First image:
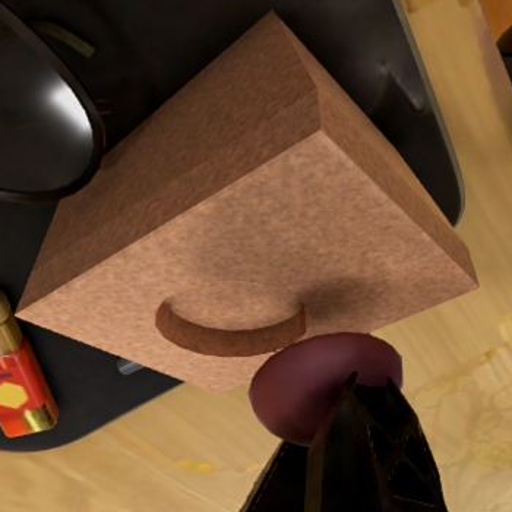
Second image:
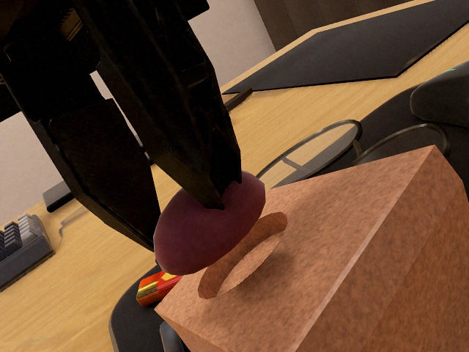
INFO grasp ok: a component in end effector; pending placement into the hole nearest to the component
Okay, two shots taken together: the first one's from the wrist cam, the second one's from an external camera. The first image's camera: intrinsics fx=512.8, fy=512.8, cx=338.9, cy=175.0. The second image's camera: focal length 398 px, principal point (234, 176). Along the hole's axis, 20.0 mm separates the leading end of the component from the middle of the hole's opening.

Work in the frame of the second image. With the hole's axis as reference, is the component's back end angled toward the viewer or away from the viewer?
Toward
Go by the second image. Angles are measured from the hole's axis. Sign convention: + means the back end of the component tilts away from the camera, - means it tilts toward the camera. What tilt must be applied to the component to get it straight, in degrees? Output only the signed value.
+8
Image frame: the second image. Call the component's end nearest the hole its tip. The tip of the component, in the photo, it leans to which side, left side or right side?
left
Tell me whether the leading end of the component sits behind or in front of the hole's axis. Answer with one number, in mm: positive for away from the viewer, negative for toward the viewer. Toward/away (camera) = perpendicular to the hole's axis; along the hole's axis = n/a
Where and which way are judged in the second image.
-26.7
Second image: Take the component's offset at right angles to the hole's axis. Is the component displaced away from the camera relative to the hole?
No
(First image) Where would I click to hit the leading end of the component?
(325, 372)
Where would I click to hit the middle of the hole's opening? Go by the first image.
(234, 323)
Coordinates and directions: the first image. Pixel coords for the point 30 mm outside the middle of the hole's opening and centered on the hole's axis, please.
(226, 431)
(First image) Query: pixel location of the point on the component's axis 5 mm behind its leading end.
(329, 391)
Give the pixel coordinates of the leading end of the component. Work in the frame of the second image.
(216, 228)
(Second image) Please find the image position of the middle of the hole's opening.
(241, 252)
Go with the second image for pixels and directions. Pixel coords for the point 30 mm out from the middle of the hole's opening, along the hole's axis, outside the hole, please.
(188, 195)
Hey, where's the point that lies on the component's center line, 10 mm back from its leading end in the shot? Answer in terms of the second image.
(196, 205)
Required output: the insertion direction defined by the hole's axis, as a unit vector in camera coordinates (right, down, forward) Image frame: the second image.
[0.65, 0.74, 0.17]
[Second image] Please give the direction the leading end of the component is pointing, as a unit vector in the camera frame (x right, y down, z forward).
[0.60, 0.74, 0.30]
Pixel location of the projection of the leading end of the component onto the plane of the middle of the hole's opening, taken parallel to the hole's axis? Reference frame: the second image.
(258, 274)
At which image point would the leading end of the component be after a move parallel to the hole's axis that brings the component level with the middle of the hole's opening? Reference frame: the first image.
(321, 303)
